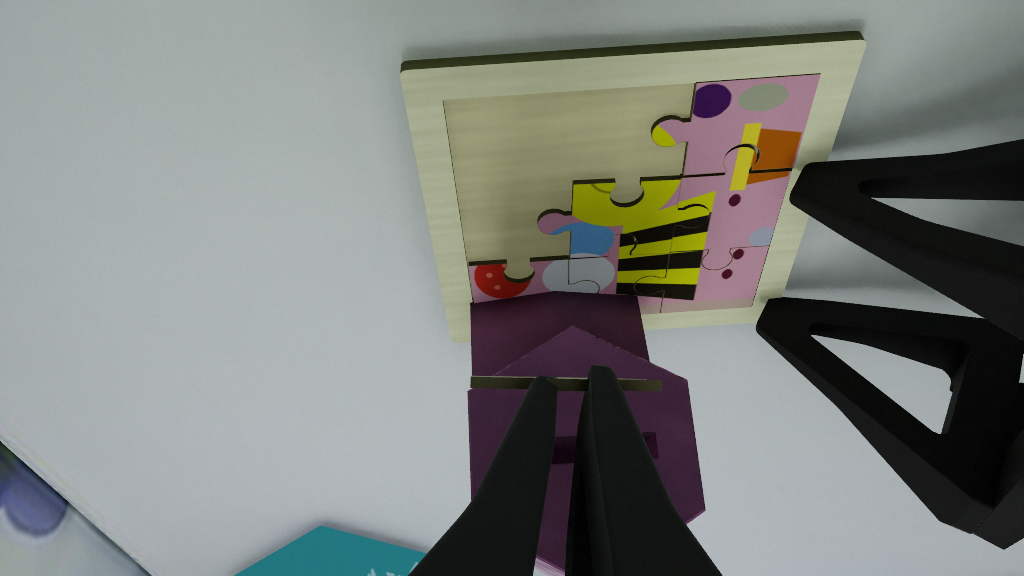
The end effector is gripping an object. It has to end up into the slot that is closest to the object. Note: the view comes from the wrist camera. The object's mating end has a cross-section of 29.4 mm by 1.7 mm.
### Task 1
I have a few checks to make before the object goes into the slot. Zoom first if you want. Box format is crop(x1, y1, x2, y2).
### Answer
crop(380, 110, 800, 530)
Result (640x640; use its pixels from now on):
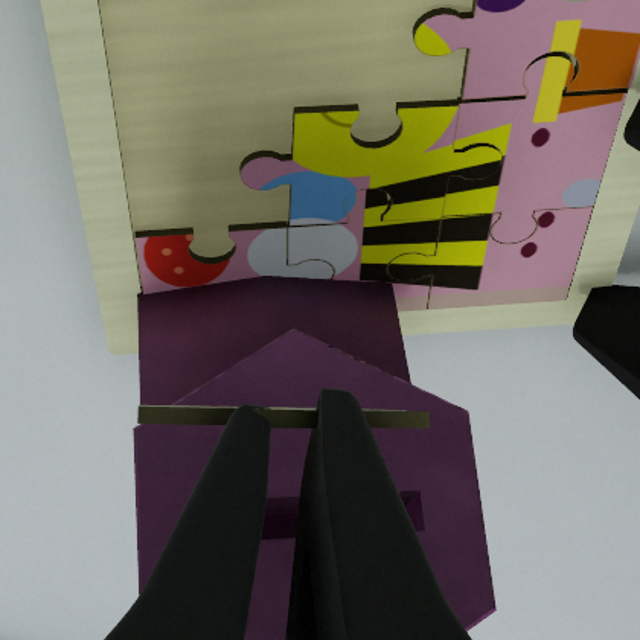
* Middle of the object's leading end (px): (250, 413)
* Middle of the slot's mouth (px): (310, 516)
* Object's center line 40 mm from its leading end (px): (281, 417)
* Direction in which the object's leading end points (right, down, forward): [-0.04, 0.10, 0.99]
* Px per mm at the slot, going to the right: 6.7
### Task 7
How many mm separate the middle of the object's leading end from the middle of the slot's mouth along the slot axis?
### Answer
Can't tell exactly from nearly end-on: probably 13 to 33 mm. A look from the side would help.
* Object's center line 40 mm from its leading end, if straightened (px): (268, 308)
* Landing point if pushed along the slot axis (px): (242, 461)
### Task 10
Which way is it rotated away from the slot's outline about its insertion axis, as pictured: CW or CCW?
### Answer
CW
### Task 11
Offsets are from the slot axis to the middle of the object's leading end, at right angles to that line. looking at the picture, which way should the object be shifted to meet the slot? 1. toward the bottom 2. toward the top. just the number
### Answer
1
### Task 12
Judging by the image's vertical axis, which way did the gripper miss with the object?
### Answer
Up
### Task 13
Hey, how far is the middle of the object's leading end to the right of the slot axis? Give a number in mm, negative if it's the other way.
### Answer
-10.1
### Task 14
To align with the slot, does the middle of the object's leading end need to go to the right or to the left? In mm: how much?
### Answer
Right, 10.1 mm
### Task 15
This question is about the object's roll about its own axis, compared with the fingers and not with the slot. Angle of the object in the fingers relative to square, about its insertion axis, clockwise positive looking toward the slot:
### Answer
-7°
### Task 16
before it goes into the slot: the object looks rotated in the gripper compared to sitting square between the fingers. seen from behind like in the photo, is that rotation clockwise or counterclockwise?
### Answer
counterclockwise
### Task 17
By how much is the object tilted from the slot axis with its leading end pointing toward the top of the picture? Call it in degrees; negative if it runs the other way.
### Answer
16
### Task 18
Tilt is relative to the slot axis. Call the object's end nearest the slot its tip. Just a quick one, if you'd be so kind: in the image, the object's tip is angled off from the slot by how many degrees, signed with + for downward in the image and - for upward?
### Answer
-16°
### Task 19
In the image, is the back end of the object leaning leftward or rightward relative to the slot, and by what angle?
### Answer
Rightward, 2°
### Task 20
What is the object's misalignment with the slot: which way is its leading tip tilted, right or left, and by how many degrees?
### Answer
Left, 2 degrees
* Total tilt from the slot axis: 16°
